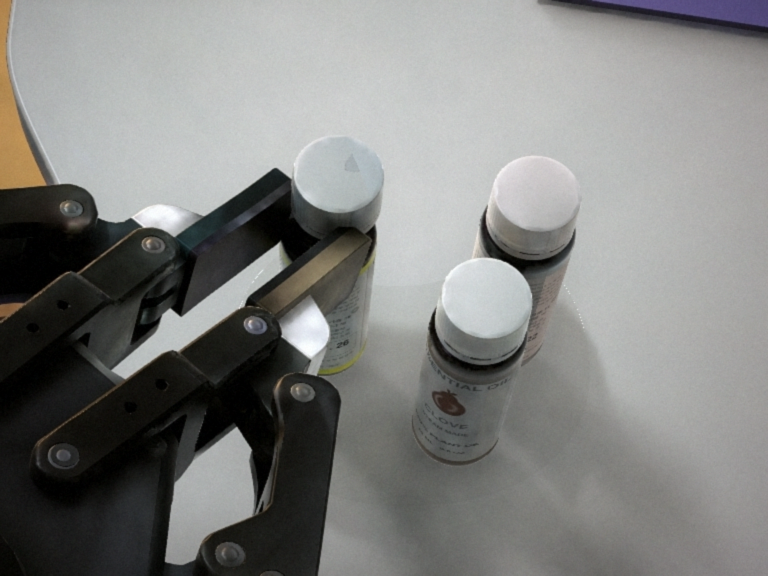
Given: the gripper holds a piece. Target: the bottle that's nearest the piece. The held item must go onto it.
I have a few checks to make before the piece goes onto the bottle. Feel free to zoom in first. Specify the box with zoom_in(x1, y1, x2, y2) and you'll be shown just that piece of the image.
zoom_in(240, 110, 410, 280)
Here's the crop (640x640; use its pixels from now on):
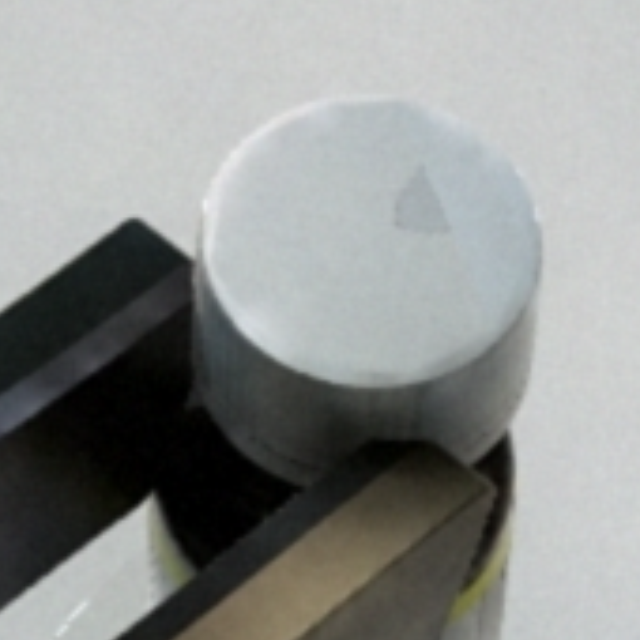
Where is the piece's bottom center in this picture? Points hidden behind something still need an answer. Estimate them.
(361, 347)
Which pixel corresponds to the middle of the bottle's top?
(338, 391)
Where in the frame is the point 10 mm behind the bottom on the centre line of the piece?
(368, 268)
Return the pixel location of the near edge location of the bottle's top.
(331, 504)
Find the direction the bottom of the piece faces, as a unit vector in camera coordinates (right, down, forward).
[-0.07, 0.44, 0.89]
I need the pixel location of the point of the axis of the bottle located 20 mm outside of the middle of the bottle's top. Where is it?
(347, 228)
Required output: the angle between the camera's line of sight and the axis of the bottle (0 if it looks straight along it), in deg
29°
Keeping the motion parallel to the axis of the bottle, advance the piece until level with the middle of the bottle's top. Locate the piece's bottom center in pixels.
(360, 369)
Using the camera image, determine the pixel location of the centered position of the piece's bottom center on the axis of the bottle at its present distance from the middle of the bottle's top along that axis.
(339, 369)
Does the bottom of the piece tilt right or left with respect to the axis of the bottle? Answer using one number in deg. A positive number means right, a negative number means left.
-1
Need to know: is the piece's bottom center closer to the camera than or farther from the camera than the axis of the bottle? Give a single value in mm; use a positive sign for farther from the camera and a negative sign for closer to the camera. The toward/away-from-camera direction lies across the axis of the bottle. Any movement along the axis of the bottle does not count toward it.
1.7
